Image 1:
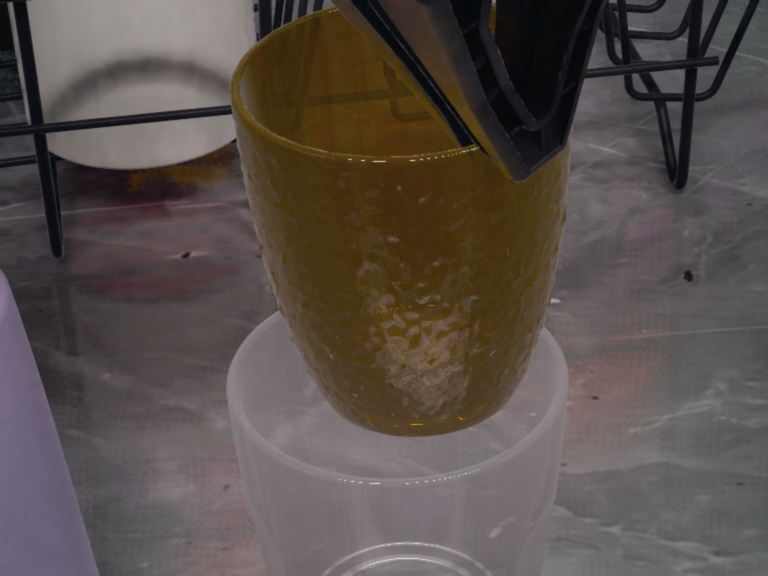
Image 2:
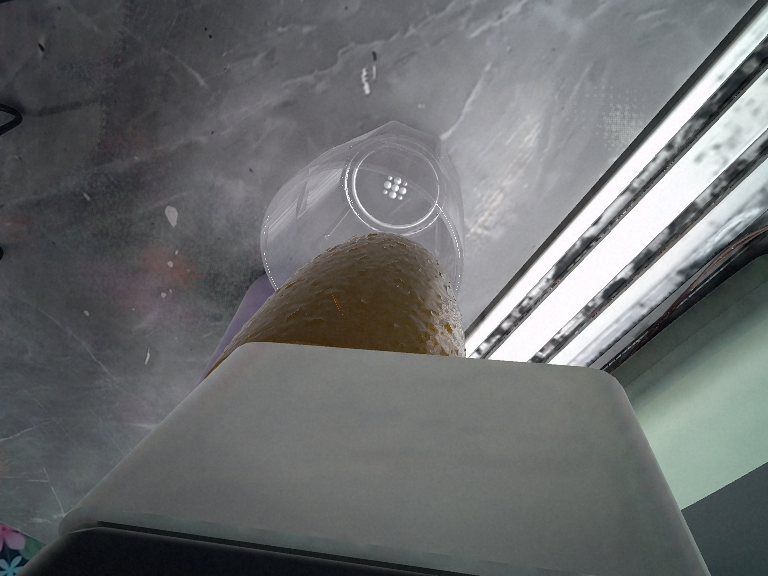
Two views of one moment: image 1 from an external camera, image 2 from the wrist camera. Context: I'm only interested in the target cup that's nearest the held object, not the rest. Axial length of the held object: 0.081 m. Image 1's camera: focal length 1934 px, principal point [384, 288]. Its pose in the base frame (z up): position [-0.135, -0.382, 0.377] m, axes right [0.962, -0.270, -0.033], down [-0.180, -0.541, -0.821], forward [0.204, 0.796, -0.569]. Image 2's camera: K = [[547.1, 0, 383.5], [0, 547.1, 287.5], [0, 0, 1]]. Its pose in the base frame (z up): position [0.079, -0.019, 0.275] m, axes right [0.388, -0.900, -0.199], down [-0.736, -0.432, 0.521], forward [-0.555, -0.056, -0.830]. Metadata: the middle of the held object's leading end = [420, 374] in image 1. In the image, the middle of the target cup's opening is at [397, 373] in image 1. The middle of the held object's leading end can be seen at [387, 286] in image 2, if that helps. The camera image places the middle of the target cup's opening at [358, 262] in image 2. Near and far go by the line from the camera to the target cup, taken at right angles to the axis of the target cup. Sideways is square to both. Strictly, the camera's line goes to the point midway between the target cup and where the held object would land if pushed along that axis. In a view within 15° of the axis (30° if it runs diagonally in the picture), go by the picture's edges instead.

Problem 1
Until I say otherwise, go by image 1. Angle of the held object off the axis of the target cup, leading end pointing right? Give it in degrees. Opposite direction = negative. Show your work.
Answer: Leading end at [420, 374]
50 mm back along its center line: [408, 195]
If it were straight, that would be at [415, 194]
The difference has a component of 6.8 px left
At about 4.52 px/mm, that's 6.8 / 4.52 = 1.5 mm
Its back end leans asin(1.5 / 50) = 2° that way, so its leading end points right
=> 2

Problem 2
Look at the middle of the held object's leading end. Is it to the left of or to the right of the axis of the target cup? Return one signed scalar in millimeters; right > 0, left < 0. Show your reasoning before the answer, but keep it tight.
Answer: Leading end at [420, 374], target cup at [397, 373]
Gap along the axis ≈ 9.3 mm
Pushed straight in, it lands at [421, 405]
Its miss has a component of 23.4 px right
Scale that way ≈ 4.14 px/mm
Offset = 23.4 / 4.14 = 5.7 mm
=> 5.7

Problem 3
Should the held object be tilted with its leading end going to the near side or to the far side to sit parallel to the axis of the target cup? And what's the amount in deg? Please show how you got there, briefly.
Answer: If it were straight, the held object would be seen about 53° from end-on
It's seen about 53° from end-on
Its back end leans 53 - 53 = 0°
=> 0°

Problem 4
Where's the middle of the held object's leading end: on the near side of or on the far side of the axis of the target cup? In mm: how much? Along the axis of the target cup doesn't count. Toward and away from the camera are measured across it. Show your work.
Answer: Image 1: leading end at [420, 374], target cup at [397, 373]
Image 2: leading end at [387, 286], target cup at [358, 262]
Let g be the gap along the axis, d the offset away from image 1's camera, and s the offset to the right in image 1
s ≈ 5.6 mm
In image 1 it looks -0.5 mm out along the axis: 0.8 g + 0.61 d = -0.5
In image 2 it looks 14.0 mm across the axis (right is positive): -0.97 d + 0.25 s = 14.0
Solving: g = 9.3 mm, d = -13.0 mm
=> 13.0 mm to the near side

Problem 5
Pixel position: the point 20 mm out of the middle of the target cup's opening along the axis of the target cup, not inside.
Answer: [394, 306]

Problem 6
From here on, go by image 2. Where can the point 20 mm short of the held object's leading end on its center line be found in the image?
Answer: [375, 316]

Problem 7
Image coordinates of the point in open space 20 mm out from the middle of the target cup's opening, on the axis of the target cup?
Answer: [345, 289]

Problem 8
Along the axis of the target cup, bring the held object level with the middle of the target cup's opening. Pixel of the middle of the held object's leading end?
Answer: [392, 274]
